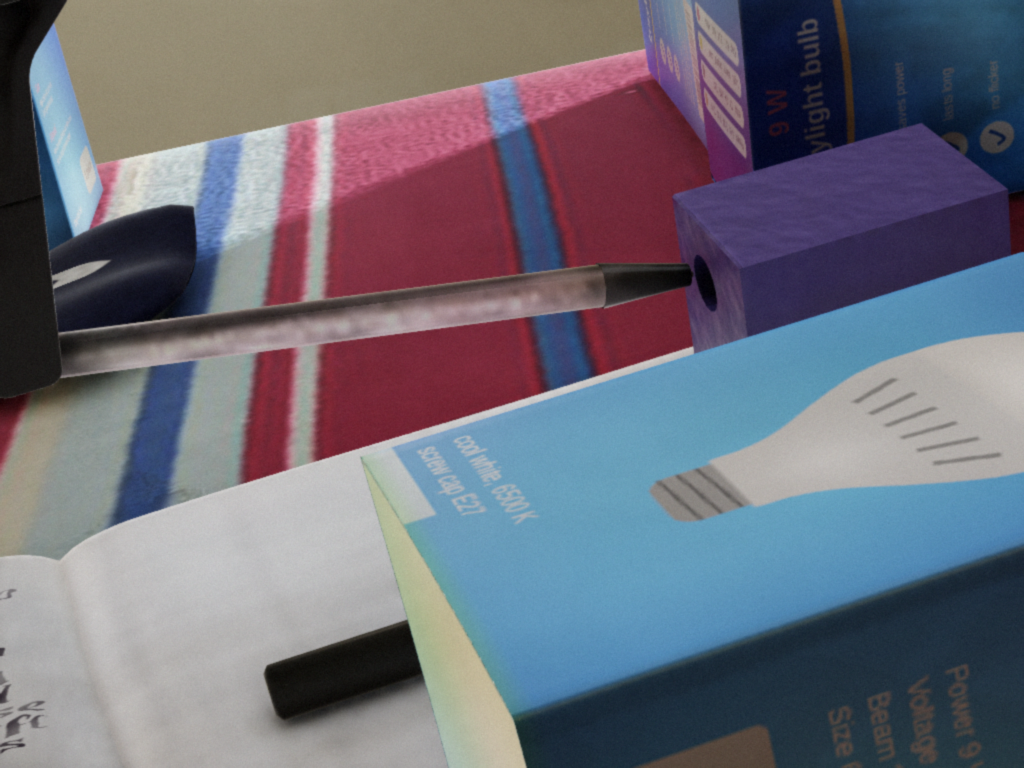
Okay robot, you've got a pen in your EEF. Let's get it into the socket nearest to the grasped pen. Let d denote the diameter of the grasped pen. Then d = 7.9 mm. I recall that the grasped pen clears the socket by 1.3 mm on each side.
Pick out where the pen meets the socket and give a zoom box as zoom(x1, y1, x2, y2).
zoom(520, 140, 780, 400)
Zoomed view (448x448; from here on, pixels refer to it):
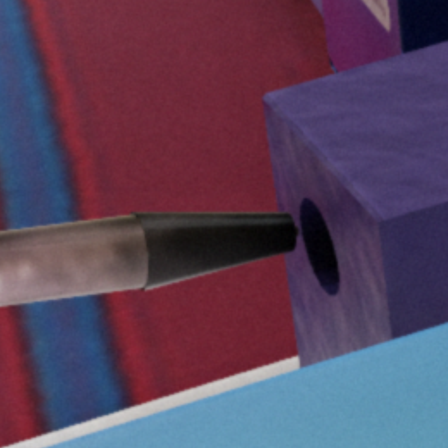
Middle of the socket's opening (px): [319, 247]
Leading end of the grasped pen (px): [299, 230]
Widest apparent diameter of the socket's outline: 102 px
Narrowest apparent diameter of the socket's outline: 27 px
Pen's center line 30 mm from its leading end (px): [11, 267]
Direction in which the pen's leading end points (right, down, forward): [0.97, -0.13, 0.21]
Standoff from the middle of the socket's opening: 2.4 mm
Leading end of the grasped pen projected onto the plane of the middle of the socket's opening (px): [321, 223]
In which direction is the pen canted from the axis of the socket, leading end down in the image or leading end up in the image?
Down
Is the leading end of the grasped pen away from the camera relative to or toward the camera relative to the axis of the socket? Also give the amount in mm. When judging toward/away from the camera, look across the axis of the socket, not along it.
Toward, 3.1 mm
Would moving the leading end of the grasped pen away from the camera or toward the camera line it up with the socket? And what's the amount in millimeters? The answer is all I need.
Away, 3.1 mm
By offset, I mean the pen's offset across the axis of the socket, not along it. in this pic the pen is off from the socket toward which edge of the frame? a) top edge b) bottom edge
a
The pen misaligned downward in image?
No
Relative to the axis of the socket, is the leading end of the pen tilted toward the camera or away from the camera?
Away
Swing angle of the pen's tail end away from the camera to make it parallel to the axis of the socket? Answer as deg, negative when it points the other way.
3
